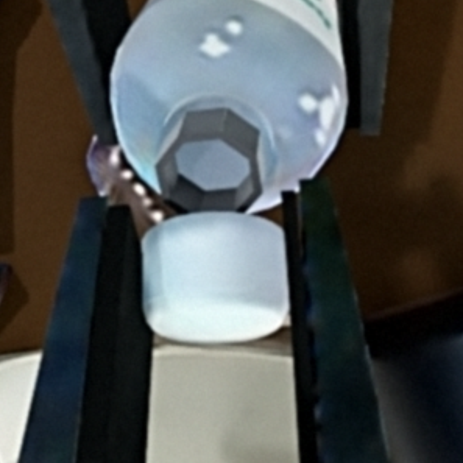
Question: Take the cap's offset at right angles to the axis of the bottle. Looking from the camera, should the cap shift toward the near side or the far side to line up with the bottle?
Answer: Near side
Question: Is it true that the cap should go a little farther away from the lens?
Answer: No
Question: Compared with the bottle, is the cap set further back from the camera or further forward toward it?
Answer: Further back
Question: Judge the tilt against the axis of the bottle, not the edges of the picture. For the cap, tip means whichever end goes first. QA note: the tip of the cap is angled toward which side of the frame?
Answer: Left
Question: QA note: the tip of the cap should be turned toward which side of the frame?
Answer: Right
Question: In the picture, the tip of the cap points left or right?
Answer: left
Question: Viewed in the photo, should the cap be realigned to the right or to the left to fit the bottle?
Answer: Left
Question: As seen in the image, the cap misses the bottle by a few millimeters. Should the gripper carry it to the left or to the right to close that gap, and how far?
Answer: To the left, 2.7 mm
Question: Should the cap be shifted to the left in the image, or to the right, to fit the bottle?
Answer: It should be shifted to the left.
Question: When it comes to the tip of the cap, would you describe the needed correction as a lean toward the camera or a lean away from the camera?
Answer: Away
